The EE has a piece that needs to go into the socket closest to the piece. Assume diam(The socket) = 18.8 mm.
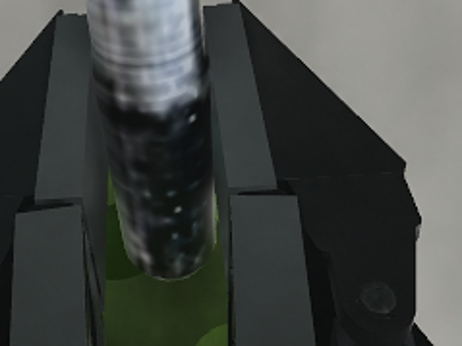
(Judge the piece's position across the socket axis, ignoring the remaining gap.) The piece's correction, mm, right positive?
-9.3 mm

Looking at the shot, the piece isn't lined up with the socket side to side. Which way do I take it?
Left
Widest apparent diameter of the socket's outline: 96 px
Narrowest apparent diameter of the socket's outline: 75 px
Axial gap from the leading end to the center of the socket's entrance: 3.0 mm

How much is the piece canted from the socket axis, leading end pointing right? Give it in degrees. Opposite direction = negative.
-1

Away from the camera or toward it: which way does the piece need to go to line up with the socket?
away

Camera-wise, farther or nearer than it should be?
Nearer
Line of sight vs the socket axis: 43 degrees
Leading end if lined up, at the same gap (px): (118, 228)

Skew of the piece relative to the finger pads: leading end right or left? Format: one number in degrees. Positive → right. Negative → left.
1

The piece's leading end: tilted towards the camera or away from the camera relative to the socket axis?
Towards
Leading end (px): (171, 251)
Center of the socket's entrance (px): (120, 239)
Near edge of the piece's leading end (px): (177, 284)
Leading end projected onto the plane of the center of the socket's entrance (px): (172, 262)
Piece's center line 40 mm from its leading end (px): (151, 71)
